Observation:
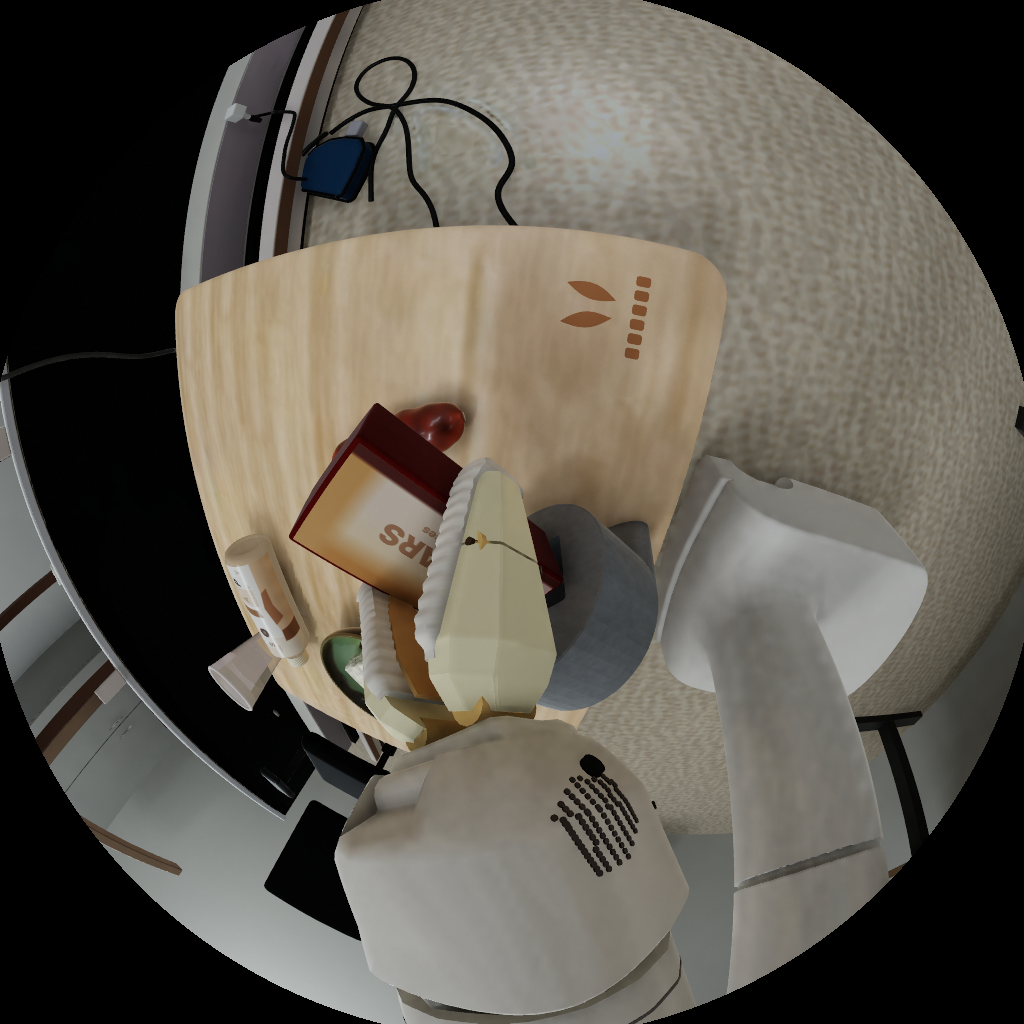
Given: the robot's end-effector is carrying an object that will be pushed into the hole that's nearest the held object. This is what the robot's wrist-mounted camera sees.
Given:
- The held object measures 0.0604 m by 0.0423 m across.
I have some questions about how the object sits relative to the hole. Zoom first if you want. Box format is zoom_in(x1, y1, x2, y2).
zoom_in(220, 390, 640, 810)
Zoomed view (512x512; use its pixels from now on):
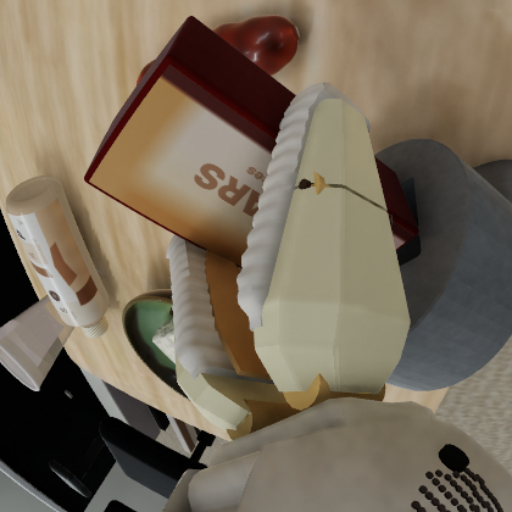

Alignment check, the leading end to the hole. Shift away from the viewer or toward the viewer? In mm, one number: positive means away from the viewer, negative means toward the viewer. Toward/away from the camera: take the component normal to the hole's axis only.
0

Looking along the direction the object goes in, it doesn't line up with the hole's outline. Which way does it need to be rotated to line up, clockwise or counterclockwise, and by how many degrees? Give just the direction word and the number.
clockwise 12

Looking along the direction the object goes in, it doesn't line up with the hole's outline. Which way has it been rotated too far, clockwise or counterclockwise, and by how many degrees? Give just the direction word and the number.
counterclockwise 12

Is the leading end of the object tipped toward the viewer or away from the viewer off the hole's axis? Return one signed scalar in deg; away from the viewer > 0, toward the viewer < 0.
4

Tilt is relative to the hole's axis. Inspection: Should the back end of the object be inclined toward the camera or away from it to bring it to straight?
The back end should be inclined 4° away from the camera.

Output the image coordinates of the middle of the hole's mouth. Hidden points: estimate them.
[365, 243]

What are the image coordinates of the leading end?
[360, 240]

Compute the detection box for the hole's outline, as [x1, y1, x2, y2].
[319, 175, 421, 307]

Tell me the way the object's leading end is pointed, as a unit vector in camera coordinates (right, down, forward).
[0.69, 0.53, 0.50]

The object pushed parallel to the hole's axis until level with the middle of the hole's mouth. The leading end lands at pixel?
[365, 243]
